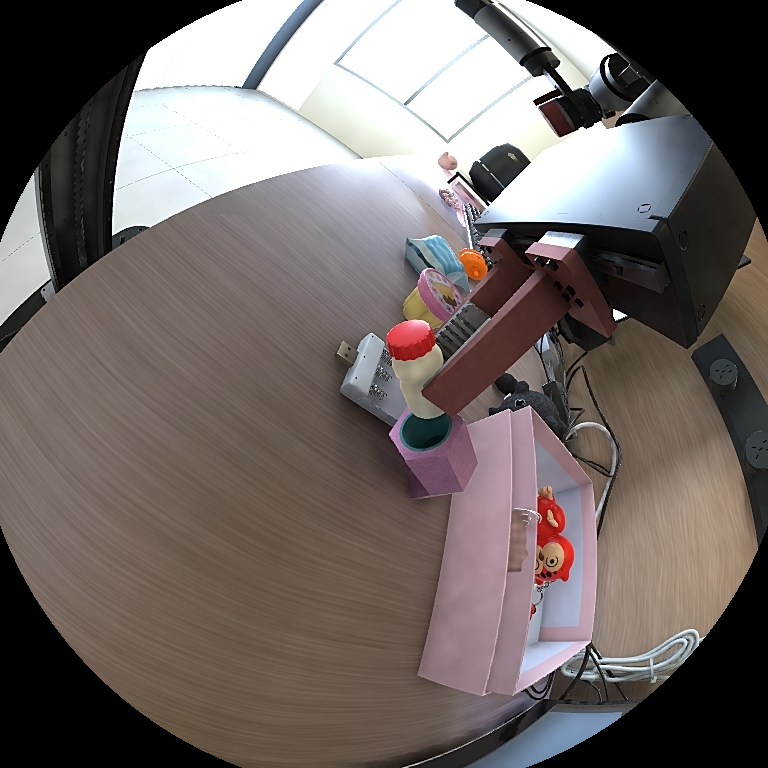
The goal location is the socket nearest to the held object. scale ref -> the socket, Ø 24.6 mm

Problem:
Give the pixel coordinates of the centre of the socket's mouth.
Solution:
x=425, y=427
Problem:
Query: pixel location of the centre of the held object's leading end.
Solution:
x=430, y=402
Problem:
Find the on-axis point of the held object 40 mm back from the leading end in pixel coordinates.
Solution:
x=410, y=340
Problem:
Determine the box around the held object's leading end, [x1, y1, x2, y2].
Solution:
[410, 386, 452, 420]
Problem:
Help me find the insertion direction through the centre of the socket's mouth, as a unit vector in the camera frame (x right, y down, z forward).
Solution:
[0.40, 0.66, 0.64]
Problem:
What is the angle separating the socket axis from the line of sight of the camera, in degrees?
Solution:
38.5°
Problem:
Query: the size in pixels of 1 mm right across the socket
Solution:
2.0
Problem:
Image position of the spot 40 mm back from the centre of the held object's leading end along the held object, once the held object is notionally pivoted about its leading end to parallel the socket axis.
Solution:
x=403, y=343
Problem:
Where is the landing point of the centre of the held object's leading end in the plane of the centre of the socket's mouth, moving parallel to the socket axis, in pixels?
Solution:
x=433, y=407
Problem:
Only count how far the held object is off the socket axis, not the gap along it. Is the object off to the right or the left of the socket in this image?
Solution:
The right
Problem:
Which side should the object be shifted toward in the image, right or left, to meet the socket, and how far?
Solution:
Left, 8.2 mm
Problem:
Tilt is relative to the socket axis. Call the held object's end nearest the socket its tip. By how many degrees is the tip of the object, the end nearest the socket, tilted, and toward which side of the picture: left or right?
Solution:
4.6° to the left
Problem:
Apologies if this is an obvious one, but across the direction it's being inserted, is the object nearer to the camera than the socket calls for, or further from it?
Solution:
further
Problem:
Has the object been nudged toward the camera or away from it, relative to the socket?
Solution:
Away from it
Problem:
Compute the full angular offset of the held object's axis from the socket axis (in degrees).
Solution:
4.7°
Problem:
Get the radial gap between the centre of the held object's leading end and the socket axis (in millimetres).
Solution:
12.9 mm
